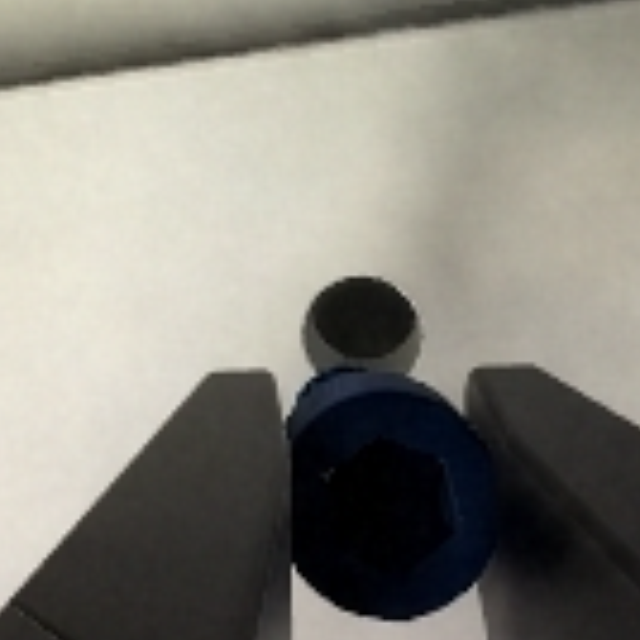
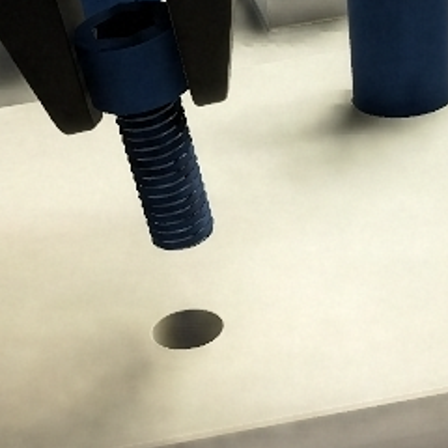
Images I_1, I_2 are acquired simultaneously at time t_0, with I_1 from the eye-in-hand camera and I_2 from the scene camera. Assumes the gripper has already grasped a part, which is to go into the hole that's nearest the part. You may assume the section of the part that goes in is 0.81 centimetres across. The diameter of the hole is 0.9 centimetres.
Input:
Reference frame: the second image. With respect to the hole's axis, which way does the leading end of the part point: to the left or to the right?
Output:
Right

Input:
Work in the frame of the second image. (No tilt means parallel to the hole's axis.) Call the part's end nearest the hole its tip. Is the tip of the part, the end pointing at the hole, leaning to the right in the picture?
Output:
Yes

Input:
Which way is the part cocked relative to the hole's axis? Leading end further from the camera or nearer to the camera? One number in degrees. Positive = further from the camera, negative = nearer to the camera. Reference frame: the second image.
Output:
3

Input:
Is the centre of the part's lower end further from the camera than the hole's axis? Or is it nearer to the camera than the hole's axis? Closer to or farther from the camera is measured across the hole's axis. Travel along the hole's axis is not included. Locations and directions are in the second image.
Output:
Further

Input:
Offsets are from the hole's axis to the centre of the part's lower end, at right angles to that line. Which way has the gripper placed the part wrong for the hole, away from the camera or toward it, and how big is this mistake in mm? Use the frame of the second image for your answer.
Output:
Away from the camera, 4.1 mm.

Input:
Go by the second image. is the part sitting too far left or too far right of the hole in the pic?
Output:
too far right

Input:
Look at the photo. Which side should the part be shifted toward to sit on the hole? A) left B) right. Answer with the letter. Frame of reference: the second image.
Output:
A
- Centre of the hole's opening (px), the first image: (362, 335)
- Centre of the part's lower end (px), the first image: (347, 422)
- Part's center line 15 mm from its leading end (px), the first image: (366, 460)
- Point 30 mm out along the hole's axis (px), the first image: (358, 421)
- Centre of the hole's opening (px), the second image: (187, 328)
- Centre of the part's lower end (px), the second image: (183, 234)
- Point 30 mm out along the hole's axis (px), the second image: (152, 110)
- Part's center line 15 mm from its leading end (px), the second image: (154, 129)
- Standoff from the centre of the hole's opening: 11.3 mm
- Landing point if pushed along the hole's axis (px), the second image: (195, 309)
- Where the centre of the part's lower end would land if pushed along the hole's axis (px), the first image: (349, 389)

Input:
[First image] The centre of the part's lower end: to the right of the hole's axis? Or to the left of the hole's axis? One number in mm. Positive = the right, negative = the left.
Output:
-1.0
